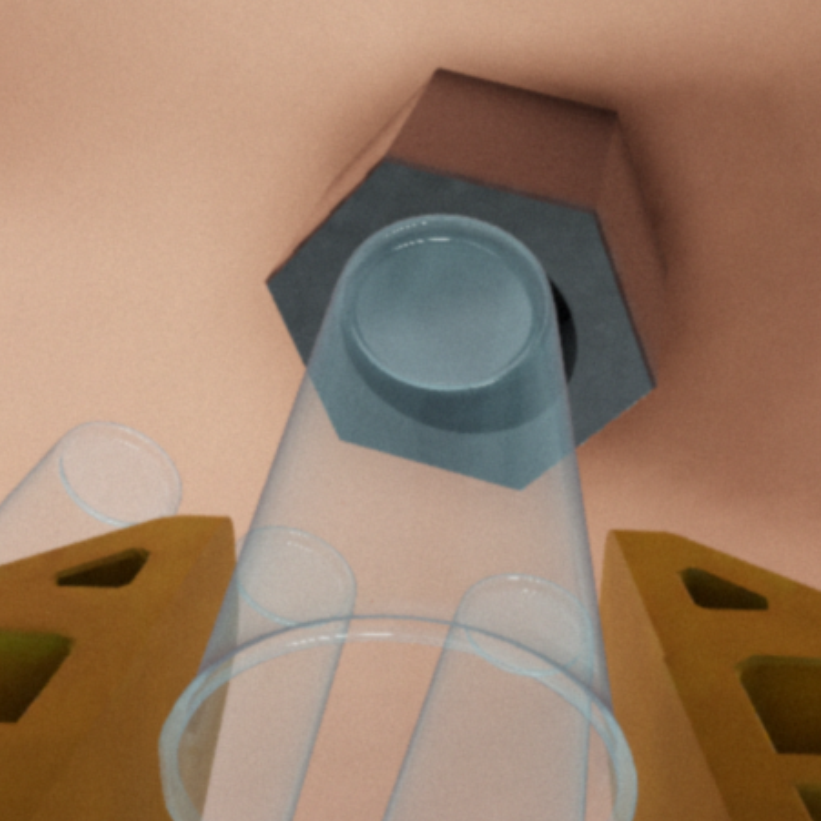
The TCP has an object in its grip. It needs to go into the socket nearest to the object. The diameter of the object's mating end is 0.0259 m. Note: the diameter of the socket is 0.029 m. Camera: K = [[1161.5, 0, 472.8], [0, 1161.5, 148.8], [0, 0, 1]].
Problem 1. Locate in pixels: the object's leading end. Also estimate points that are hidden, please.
x=444, y=306
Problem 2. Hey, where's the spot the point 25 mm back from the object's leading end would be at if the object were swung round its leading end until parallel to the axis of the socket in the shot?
x=382, y=461
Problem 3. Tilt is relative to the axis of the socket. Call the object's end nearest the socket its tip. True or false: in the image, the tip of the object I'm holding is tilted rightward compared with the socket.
False
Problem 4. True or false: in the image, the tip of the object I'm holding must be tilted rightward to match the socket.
True
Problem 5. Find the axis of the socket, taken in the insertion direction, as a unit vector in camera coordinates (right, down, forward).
[0.20, -0.43, 0.88]
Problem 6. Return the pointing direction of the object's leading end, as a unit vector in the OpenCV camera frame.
[0.04, -0.47, 0.88]
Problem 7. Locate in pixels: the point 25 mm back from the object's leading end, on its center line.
x=427, y=473
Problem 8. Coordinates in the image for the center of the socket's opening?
x=456, y=336
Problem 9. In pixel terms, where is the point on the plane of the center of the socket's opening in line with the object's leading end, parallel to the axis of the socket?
x=464, y=257
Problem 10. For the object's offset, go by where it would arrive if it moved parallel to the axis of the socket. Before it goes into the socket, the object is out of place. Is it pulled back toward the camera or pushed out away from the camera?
Pulled back
